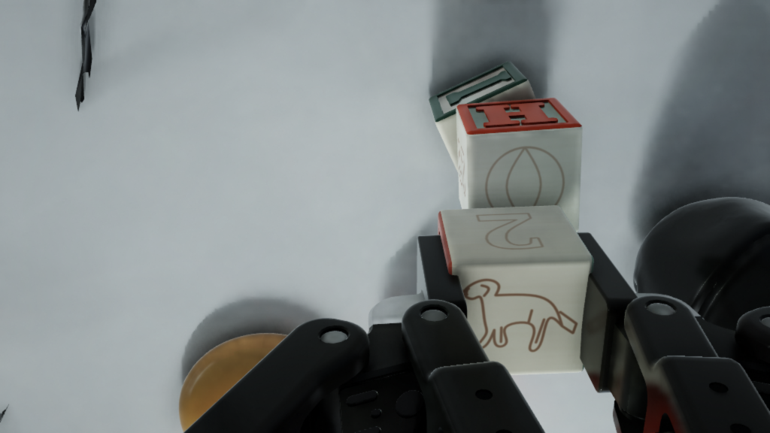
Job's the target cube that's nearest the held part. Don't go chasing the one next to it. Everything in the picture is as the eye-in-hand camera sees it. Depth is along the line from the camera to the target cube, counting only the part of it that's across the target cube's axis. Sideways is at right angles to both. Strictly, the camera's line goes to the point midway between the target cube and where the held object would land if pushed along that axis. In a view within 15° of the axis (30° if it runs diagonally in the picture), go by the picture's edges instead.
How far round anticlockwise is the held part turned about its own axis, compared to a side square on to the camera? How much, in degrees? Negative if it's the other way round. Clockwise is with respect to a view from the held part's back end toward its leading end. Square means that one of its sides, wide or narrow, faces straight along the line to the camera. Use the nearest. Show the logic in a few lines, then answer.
Across its leading end, its midline runs from (437, 261) to (557, 256)
Square to the camera, that would run from (441, 279) to (554, 238)
So it's rolled about 20° clockwise
=> -20
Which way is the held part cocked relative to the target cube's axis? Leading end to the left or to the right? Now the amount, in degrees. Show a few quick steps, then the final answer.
Leading end at (497, 259)
30 mm back along its center line: (520, 319)
If it were straight, that would be at (518, 320)
The difference has a component of 2.2 px to the right
At about 4.6 px/mm, that's 2.2 / 4.6 = 0.5 mm
Its back end leans asin(0.5 / 30) = 1° that way, so its leading end points to the left
=> 1° left
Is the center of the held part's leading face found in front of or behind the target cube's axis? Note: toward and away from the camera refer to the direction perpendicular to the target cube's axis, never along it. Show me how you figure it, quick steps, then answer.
Leading end at (497, 259), target cube at (524, 185)
Gap along the axis ≈ 9.2 mm
Pushed straight on, it lands at (492, 243)
Its miss has a component of 41.1 px away from the viewer
Scale that way ≈ 3.41 px/mm
Offset = 41.1 / 3.41 = 12.1 mm
=> behind
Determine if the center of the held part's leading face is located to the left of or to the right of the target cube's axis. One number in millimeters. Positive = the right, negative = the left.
-14.0
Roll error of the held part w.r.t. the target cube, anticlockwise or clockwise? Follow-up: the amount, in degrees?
2° clockwise
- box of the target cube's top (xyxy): [466, 124, 584, 242]
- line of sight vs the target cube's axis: 23°
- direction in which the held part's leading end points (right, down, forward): [-0.02, -0.38, 0.92]
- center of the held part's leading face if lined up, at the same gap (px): (531, 198)
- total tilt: 1°
